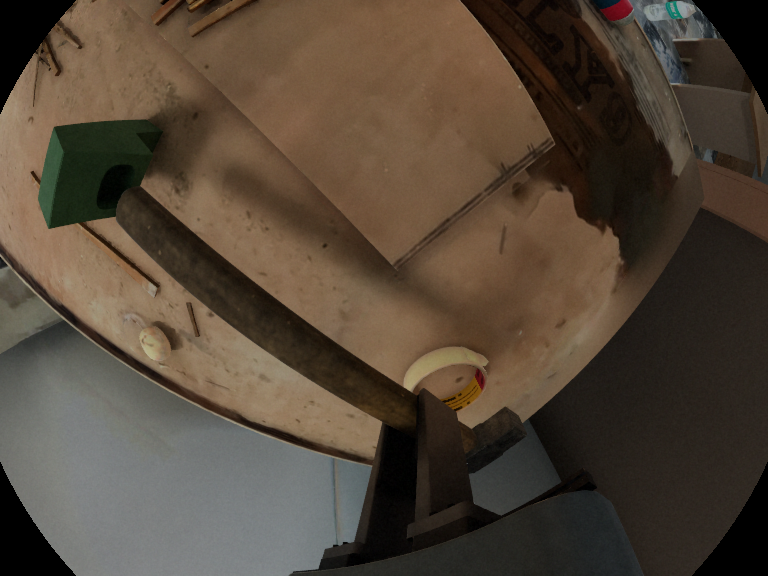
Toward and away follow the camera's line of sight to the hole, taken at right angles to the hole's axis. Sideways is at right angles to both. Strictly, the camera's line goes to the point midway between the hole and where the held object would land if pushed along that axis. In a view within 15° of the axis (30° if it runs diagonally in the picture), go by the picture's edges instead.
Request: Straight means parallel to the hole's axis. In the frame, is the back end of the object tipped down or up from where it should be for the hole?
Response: up
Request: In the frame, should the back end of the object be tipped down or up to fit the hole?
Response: down
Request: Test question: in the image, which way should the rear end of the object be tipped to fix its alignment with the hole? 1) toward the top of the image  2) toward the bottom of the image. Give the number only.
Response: 2
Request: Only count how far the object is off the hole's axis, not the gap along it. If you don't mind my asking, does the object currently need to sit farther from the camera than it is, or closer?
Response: closer
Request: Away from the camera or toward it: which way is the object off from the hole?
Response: away
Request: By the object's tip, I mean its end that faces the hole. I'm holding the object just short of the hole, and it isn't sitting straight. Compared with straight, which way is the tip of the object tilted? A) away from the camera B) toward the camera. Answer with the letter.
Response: B
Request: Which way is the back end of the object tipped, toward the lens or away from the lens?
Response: Away from the lens
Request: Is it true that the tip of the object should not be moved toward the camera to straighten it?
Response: Yes
